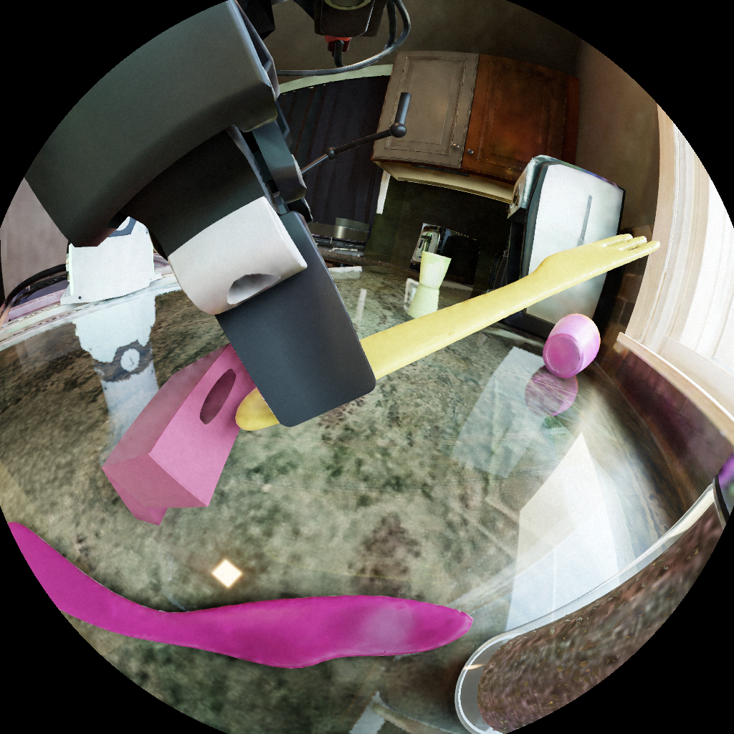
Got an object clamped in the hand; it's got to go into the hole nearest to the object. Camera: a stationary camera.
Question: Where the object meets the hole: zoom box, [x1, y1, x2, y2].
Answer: [40, 200, 470, 630]
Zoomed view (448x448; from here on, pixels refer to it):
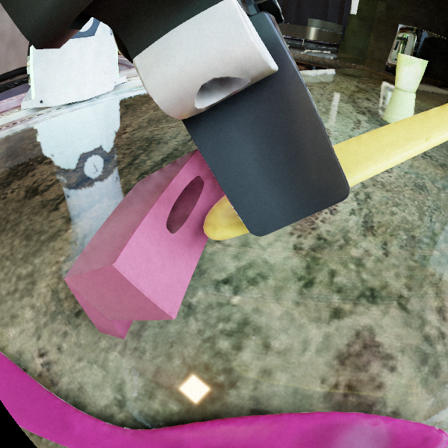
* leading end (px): (206, 222)
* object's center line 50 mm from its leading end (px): (374, 147)
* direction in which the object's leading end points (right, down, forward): [-0.91, 0.40, 0.08]
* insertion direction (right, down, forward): [-0.93, 0.33, 0.19]
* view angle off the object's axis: 56°
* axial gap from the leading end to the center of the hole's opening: 2.6 mm
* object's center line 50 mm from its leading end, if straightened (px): (380, 161)
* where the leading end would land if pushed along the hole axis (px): (199, 224)

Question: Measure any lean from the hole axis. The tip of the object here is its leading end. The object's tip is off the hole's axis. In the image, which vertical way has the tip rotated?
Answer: Down

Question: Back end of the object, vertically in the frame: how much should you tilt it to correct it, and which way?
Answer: 4°, down

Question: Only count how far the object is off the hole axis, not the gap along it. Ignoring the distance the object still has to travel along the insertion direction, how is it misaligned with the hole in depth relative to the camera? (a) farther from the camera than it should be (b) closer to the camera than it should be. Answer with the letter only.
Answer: a

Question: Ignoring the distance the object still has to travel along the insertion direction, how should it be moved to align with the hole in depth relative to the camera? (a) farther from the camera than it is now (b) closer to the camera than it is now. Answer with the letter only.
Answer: b

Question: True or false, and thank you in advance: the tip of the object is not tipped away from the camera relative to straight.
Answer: True

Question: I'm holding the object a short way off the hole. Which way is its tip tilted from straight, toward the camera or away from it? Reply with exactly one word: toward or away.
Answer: toward
